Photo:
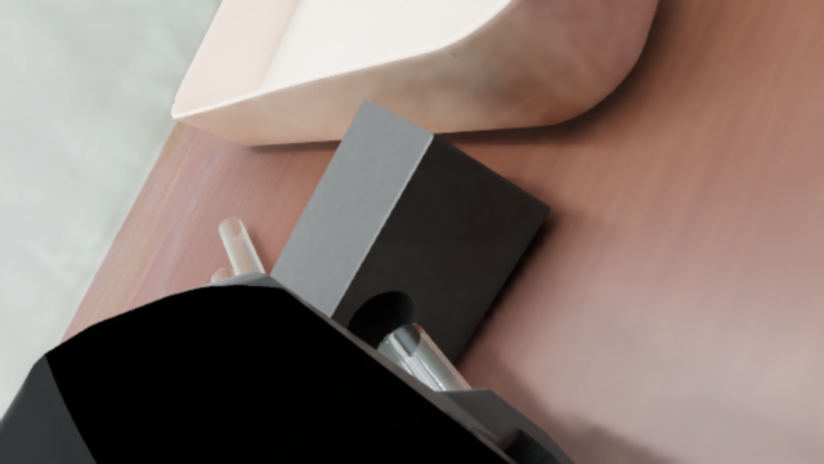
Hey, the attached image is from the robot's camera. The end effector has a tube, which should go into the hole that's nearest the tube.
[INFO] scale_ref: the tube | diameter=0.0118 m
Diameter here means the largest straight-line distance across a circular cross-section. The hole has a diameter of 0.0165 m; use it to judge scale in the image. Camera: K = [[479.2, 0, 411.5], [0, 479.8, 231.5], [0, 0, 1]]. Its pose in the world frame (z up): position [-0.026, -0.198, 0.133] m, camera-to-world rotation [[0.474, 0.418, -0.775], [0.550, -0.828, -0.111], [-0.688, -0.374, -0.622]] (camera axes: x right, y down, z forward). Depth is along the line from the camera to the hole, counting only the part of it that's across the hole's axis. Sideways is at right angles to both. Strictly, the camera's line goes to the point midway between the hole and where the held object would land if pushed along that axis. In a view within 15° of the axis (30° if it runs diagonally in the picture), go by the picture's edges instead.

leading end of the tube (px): (399, 345)
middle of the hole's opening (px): (383, 325)
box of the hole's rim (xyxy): [347, 291, 417, 357]
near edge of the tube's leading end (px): (389, 332)
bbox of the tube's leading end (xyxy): [375, 323, 422, 366]
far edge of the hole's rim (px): (399, 346)
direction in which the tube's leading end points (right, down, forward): [-0.53, -0.51, 0.67]
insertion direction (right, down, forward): [-0.47, -0.42, 0.77]
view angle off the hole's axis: 45°
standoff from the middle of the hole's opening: 2.2 mm
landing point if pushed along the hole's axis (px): (395, 339)

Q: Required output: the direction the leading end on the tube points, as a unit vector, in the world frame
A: [-0.99, 0.06, 0.14]

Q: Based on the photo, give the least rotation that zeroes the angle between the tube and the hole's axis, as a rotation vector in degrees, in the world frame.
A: [0, -8, 3]

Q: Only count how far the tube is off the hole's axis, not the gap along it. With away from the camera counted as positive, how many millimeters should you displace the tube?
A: -5.5 mm

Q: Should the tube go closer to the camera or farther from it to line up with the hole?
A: Closer

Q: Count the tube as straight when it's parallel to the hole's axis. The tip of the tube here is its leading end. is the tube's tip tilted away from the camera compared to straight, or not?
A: no

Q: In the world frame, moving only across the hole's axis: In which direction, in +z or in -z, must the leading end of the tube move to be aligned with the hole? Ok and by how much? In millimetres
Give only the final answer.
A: +z, 5.0 mm

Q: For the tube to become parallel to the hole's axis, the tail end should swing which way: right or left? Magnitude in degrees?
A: 0°

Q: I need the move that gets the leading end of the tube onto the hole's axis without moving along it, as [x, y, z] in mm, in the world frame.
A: [0.0, 2.2, 5.0]
